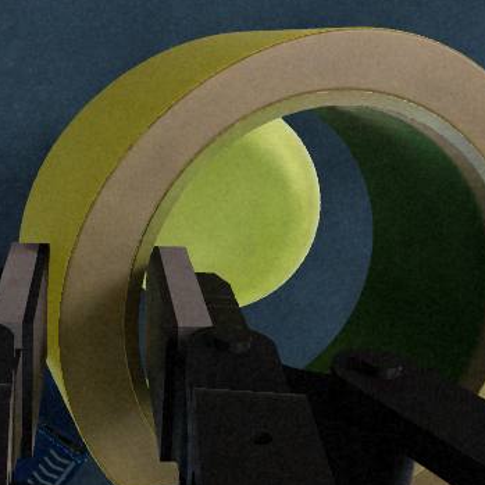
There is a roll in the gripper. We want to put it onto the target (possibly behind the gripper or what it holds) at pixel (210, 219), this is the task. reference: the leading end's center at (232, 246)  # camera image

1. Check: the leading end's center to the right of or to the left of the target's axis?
right

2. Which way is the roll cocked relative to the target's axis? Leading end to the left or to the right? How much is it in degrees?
20 degrees left

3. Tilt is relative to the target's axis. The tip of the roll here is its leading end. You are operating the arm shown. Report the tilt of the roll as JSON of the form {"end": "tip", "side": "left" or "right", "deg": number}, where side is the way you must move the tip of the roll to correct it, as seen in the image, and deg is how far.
{"end": "tip", "side": "right", "deg": 20}

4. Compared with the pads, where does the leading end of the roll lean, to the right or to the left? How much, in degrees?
13 degrees left

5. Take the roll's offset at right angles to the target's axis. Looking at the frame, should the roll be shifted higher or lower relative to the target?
Higher

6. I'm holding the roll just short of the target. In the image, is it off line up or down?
down

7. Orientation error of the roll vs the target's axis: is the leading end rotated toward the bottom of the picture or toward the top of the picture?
up

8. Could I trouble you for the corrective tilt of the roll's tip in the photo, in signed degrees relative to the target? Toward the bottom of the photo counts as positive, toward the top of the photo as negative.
+2°
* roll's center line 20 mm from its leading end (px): (268, 266)
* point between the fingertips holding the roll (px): (97, 309)
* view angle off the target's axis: 10 degrees

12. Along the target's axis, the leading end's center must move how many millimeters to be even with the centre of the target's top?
Hard to tell when looking along the axis: probably 6 to 29 mm. A look from the side would help.
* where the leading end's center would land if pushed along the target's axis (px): (230, 232)
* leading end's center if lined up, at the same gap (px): (211, 232)
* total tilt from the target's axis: 20 degrees
